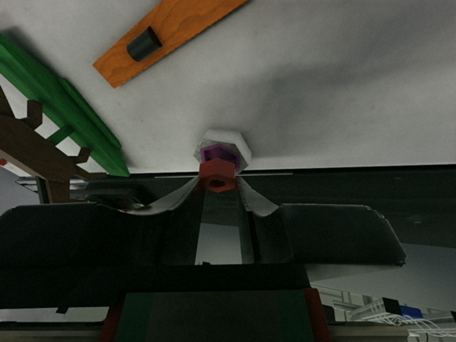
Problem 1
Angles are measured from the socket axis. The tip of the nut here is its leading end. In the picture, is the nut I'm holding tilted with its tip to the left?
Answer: Yes
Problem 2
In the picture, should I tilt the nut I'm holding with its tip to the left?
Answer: No
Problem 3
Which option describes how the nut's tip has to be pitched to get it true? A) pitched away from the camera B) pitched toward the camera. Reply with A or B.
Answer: A
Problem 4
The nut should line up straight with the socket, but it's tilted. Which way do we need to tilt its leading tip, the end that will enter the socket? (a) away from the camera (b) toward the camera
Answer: a
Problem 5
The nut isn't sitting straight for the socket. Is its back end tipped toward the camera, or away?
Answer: Away
